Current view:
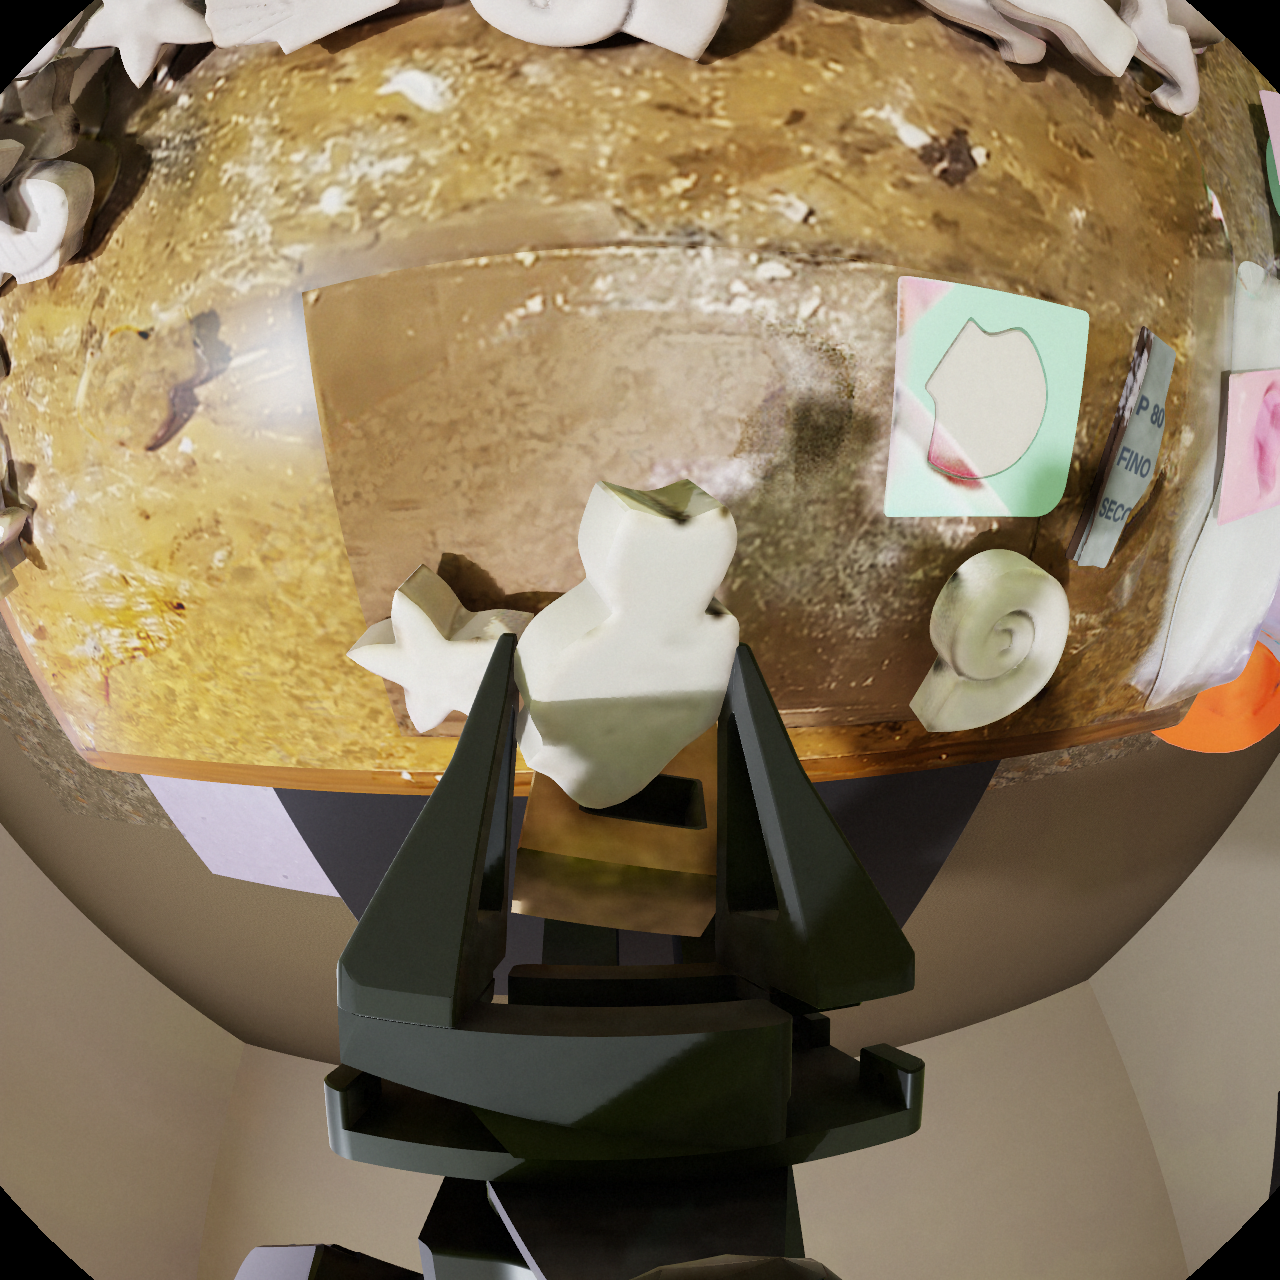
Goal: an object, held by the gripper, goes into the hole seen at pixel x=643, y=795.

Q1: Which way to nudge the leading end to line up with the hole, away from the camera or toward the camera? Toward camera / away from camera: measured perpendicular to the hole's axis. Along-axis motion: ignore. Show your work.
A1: Leading end at x=594, y=788, hole at x=643, y=795
Gap along the axis ≈ 4.0 mm
Pushed straight in, it lands at x=591, y=798
Its miss has a component of 16.8 px toward the camera
Scale that way ≈ 2.71 px/mm
Offset = 16.8 / 2.71 = 6.2 mm
Answer: away
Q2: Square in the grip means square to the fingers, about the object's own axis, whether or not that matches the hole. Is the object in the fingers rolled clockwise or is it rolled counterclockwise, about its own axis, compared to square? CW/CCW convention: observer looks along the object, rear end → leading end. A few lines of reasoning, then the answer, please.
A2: Across its leading end, its midline runs from x=576, y=791 to x=611, y=785
Square in the fingers, that would run from x=575, y=786 to x=612, y=790
So it's rolled about 20° counterclockwise
Answer: counterclockwise
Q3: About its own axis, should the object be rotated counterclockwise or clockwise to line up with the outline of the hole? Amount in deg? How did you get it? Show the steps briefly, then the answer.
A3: Across its leading end, its midline runs from x=576, y=791 to x=611, y=785
Matched to the hole, that would run from x=575, y=785 to x=612, y=792
So it's rolled about 25° counterclockwise
Answer: clockwise, 25°
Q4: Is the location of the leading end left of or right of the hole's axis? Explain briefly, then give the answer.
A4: Leading end at x=594, y=788, hole at x=643, y=795
Gap along the axis ≈ 4.0 mm
Pushed straight in, it lands at x=591, y=798
Its miss has a component of 48.6 px left
Scale that way ≈ 3.71 px/mm
Offset = 48.6 / 3.71 = 13.1 mm
Answer: left
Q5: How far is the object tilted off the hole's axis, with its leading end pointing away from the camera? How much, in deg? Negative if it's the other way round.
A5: +1
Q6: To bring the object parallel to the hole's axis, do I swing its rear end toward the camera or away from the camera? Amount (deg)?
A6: away, 1°
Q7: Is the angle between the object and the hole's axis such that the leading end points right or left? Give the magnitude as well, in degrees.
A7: left, 1°
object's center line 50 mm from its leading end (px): x=634, y=633
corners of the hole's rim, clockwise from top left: x=587, y=763, x=698, y=781, x=702, y=828, x=581, y=810
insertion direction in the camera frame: [-0.21, 0.82, 0.53]
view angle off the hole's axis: 43°
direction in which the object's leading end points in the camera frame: [-0.22, 0.81, 0.55]
